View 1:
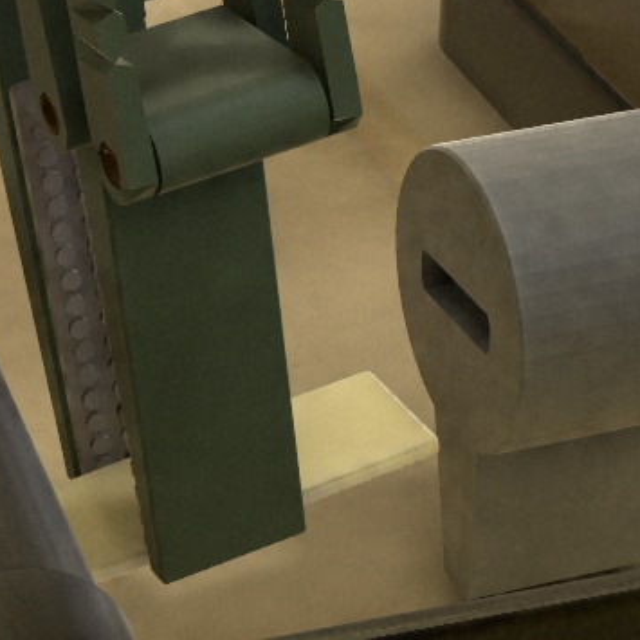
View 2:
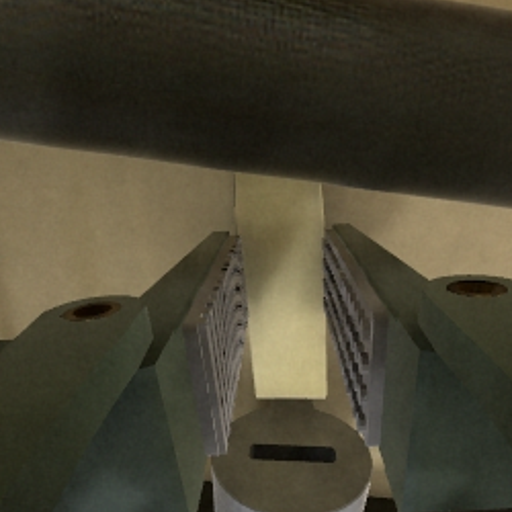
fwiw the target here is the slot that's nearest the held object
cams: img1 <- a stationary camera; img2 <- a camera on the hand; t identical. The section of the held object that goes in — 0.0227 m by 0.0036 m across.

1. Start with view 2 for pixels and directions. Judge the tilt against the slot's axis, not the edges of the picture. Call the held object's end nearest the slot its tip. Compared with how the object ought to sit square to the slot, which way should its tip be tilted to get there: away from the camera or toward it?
Away from the camera

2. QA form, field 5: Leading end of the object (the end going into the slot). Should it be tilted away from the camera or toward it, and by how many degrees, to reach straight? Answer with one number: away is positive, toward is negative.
6°

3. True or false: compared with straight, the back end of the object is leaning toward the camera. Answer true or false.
false

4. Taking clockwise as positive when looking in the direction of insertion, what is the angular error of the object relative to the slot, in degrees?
4°

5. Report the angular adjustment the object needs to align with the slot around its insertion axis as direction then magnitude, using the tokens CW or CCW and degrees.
CCW 4

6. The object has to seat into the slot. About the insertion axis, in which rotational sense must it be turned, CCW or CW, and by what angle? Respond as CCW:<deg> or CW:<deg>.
CCW:4

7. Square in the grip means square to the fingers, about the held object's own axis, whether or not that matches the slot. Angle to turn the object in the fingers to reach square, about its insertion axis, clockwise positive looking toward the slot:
-5°

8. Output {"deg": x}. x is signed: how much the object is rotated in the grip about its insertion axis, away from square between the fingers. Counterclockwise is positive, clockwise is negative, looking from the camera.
{"deg": -5}

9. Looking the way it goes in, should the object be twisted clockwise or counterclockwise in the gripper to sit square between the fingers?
It should be twisted counterclockwise in the gripper.

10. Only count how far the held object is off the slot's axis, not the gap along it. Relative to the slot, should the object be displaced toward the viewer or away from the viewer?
Toward the viewer

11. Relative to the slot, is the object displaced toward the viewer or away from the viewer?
Away from the viewer

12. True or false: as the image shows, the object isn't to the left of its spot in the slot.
False

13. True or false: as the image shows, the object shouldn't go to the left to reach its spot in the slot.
True

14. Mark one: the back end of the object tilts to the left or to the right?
left

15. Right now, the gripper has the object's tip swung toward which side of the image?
Right

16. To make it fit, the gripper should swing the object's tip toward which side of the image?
Left
